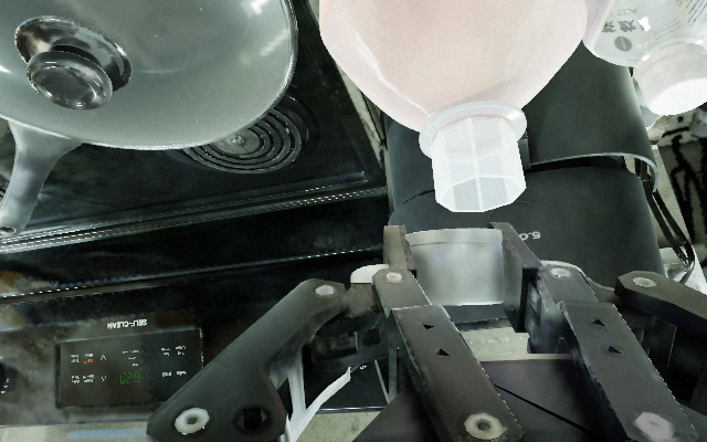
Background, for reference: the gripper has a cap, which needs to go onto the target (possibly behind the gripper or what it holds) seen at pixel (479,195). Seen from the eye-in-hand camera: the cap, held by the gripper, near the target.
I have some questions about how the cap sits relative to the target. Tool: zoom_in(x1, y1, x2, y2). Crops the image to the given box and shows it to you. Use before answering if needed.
zoom_in(350, 70, 600, 320)
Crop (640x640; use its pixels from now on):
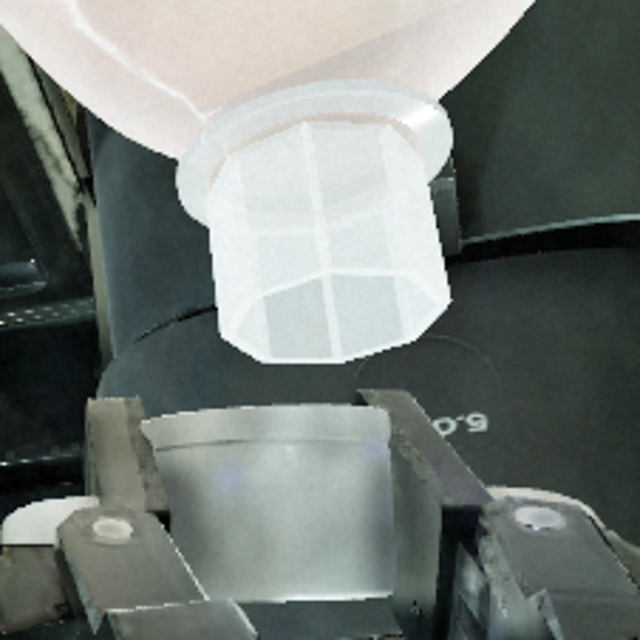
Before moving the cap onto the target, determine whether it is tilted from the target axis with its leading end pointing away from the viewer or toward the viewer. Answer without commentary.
Toward
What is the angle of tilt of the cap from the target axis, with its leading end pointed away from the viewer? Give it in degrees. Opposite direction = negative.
-14.3
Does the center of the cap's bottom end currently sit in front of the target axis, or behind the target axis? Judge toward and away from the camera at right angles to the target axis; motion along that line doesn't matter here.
Behind
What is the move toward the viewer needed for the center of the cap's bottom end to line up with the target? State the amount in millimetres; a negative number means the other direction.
15
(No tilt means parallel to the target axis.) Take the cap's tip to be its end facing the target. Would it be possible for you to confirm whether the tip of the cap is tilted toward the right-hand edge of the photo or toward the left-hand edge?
It is tilted toward the right-hand edge.
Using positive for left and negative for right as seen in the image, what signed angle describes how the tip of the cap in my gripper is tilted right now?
-3.8°
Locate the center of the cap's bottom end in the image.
(260, 418)
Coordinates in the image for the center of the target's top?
(332, 321)
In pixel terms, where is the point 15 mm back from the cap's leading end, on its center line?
(268, 533)
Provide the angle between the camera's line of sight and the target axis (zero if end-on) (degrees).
64.2
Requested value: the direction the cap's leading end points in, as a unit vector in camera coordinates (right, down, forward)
[-0.03, -0.99, 0.16]
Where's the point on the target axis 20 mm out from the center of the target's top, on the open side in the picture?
(357, 478)
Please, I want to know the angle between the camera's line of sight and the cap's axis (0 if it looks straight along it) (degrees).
82.6
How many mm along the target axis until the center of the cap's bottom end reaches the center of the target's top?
5 mm
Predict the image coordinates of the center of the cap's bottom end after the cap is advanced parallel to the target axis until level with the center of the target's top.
(255, 380)
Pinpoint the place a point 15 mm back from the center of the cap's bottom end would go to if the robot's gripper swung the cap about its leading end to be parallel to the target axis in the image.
(274, 528)
